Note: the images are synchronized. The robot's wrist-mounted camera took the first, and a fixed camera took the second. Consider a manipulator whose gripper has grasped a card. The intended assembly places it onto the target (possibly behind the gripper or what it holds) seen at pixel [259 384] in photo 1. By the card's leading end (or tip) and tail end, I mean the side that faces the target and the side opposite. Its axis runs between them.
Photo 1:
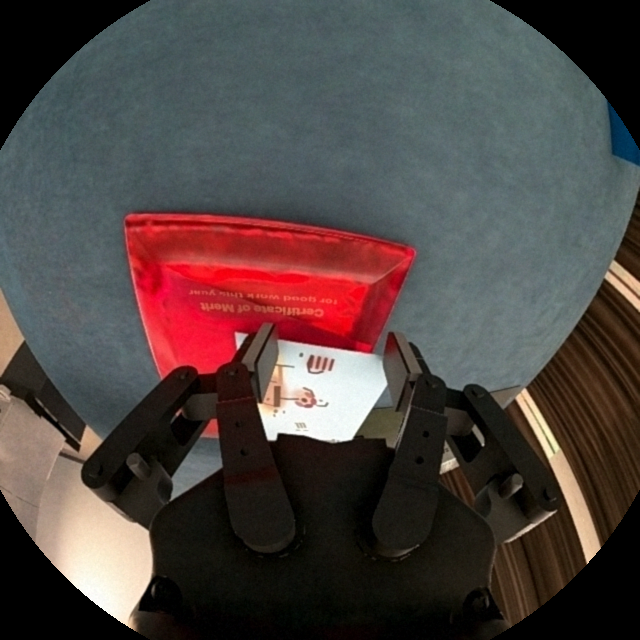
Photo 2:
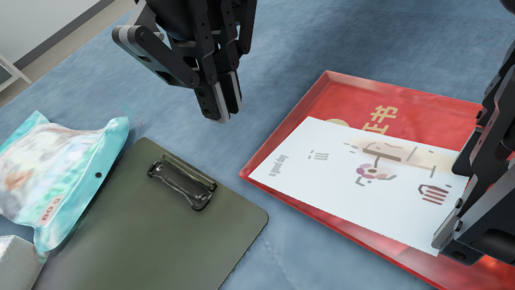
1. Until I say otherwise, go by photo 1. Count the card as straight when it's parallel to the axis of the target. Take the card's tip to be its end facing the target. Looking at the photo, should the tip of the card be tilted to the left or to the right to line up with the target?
To the left.
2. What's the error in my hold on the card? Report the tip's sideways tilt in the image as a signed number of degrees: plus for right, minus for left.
12°
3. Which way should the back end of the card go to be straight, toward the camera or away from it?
Toward the camera, by 3°.
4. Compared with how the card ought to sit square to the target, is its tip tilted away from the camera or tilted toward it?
Toward it
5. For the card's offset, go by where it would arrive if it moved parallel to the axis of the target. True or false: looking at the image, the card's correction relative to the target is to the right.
False
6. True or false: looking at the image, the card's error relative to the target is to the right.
True
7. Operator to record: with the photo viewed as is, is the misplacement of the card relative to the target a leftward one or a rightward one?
Rightward
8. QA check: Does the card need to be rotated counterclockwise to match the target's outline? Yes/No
No
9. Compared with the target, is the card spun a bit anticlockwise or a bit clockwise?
anticlockwise
